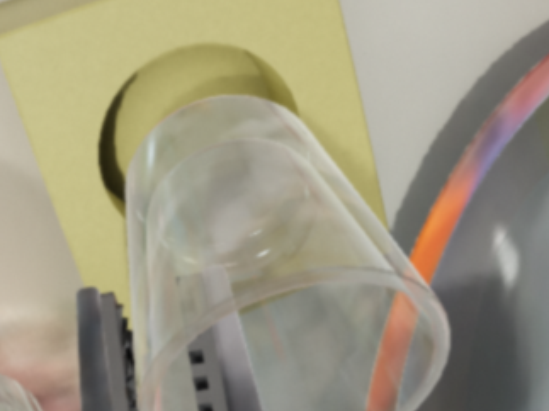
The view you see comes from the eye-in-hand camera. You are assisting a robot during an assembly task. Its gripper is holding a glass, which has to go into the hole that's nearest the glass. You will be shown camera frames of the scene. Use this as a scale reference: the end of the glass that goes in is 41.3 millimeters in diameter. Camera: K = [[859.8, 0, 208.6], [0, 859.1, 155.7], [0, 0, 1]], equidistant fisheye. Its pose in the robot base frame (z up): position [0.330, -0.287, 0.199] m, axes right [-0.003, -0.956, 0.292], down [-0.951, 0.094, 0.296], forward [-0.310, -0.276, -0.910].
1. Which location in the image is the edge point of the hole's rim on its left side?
[98, 157]
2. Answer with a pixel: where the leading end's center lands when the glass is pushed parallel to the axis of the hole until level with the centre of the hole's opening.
[210, 163]
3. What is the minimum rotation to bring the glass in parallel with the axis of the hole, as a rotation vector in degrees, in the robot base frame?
[4, 18, 0]
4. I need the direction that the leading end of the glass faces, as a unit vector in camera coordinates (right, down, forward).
[-0.21, -0.58, 0.79]
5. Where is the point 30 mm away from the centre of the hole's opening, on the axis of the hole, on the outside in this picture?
[253, 198]
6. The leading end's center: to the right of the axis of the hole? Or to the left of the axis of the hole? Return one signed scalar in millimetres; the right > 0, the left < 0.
2
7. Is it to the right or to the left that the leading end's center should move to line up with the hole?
left
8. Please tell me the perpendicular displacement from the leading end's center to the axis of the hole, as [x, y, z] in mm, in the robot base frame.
[3.5, 1.5, 0.0]
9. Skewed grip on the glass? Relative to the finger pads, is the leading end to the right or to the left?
left
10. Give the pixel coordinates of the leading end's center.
[221, 174]
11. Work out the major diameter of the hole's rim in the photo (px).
211
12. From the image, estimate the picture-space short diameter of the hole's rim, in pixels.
193
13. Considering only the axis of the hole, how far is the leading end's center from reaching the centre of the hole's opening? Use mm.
7 mm
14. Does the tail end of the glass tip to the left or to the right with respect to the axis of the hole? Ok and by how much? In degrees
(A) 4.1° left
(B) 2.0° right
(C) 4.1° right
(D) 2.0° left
A
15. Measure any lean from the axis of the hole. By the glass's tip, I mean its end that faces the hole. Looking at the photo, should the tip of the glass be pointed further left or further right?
It should be pointed further left.
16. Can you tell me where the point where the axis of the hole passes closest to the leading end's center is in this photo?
[213, 158]
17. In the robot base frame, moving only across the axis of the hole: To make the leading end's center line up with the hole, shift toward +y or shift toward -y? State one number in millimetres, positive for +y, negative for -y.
2
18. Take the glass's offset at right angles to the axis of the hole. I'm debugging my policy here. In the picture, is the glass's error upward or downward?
Downward
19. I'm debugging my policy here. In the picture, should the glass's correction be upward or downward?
Upward
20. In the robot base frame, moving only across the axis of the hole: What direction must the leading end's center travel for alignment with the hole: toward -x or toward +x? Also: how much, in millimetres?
3 mm +x
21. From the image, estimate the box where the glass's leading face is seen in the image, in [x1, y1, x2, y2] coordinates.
[124, 91, 312, 246]
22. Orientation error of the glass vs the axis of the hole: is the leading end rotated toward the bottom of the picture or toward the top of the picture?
up
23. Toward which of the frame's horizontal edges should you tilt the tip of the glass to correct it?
Toward the bottom edge
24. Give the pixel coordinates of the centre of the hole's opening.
[203, 147]
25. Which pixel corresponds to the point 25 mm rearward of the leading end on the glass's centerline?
[252, 260]
